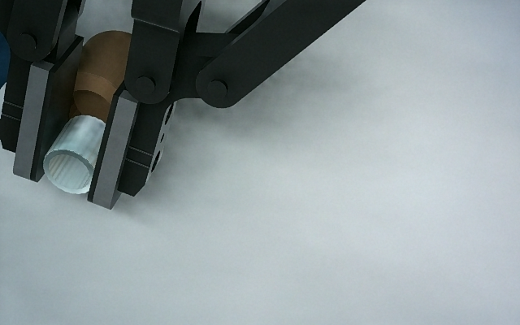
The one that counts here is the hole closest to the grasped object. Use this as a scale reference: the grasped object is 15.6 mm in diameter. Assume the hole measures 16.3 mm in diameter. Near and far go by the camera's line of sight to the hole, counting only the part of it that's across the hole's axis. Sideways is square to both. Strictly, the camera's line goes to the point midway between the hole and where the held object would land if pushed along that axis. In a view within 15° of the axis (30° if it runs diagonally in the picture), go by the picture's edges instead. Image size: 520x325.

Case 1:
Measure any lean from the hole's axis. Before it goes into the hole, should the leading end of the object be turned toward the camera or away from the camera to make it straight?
away

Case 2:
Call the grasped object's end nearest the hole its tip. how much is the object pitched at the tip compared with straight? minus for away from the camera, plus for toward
+7°

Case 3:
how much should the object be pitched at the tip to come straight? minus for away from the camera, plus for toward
-7°

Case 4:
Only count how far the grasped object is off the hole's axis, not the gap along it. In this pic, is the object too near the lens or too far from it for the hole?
Too far

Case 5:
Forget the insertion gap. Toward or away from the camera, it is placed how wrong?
Too far away from the camera

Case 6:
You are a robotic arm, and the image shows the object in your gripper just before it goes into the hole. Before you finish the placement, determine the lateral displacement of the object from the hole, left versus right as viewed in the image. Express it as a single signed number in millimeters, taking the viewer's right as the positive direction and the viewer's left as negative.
+4.1 mm

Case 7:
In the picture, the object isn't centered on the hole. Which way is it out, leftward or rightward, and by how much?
Rightward, 4.1 mm

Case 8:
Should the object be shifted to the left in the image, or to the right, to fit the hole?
It should be shifted to the left.
